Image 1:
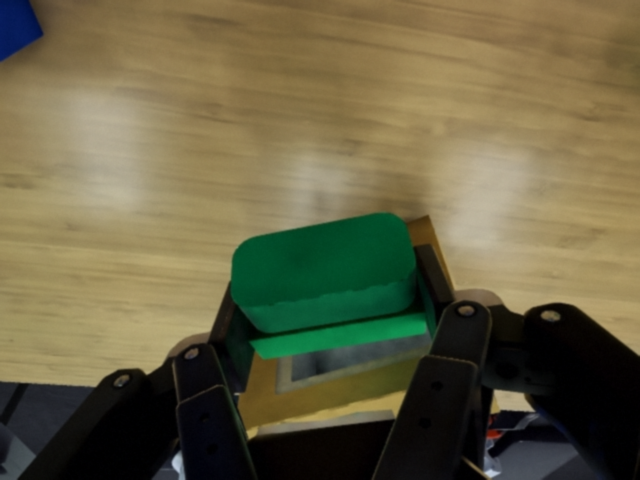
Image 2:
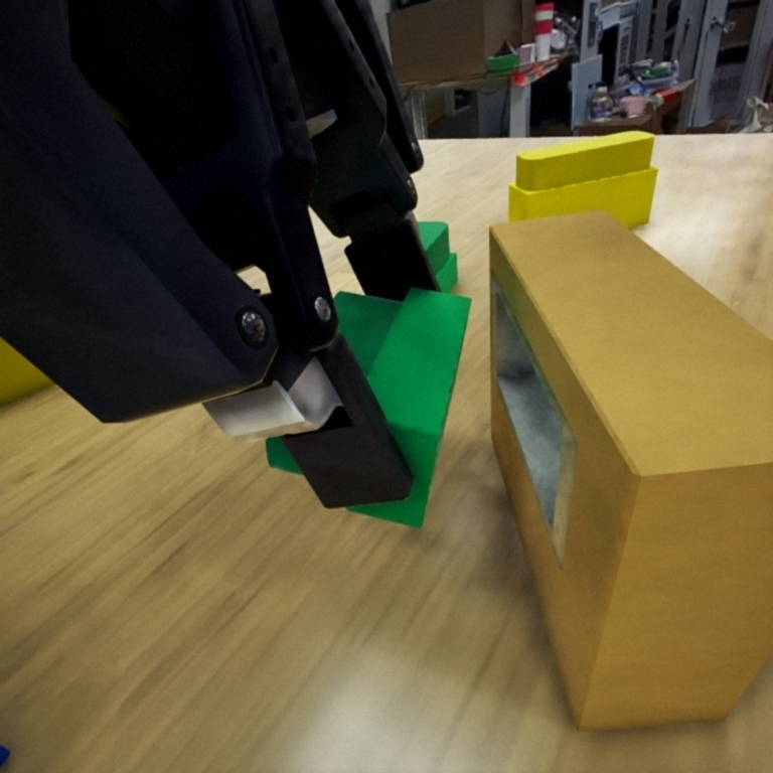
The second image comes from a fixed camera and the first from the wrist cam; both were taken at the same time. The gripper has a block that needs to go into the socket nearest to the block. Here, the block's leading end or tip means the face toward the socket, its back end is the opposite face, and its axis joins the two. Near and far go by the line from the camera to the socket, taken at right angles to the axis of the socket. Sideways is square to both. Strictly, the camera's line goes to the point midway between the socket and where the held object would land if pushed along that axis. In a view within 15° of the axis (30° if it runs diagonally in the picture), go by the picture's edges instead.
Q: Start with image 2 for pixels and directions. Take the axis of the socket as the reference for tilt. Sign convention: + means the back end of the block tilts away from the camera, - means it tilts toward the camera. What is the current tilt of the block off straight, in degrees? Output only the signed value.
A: +4.5
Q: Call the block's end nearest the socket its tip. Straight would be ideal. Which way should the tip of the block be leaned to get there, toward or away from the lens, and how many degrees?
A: Away from the lens, 4.5°
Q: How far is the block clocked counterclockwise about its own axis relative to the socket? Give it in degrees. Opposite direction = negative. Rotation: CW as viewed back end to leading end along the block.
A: 0.3
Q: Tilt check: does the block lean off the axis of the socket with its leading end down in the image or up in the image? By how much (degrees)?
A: Down, 18.8°
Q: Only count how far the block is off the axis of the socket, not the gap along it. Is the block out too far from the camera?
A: No
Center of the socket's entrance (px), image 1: (356, 330)
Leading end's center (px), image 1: (337, 309)
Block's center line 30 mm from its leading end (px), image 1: (324, 272)
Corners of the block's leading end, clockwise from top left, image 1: (261, 289), (407, 263), (426, 333), (262, 359)
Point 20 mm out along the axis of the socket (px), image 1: (337, 304)
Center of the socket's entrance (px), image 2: (521, 396)
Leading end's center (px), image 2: (449, 400)
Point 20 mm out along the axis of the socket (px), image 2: (446, 405)
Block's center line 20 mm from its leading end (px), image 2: (377, 385)
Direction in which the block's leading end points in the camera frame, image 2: [0.97, 0.20, -0.15]
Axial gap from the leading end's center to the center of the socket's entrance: 19.1 mm
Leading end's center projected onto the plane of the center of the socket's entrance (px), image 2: (521, 391)
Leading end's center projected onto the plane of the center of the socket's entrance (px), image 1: (356, 333)
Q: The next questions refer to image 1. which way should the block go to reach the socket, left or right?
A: right
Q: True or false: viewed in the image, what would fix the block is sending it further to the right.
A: True
